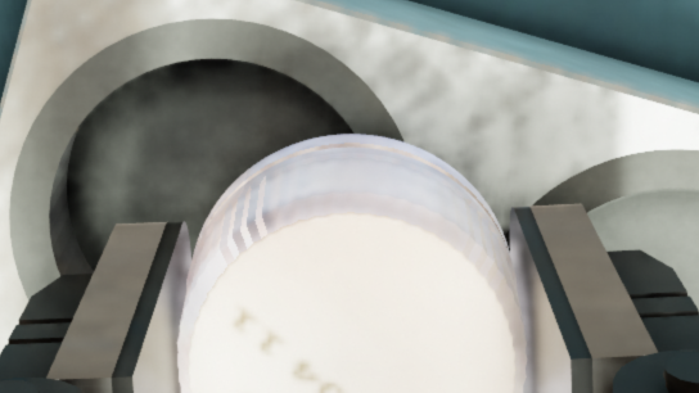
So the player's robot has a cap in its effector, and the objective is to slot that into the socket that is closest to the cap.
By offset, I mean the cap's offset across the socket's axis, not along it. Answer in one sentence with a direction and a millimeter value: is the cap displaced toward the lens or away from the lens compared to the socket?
It is displaced 5.7 mm away from the lens.

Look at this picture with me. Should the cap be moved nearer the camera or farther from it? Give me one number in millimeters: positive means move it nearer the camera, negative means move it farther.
+5.7 mm

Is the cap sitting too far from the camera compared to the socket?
Yes

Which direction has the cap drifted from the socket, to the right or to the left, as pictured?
It has drifted to the right.

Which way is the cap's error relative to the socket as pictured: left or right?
Right

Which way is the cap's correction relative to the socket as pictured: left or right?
Left
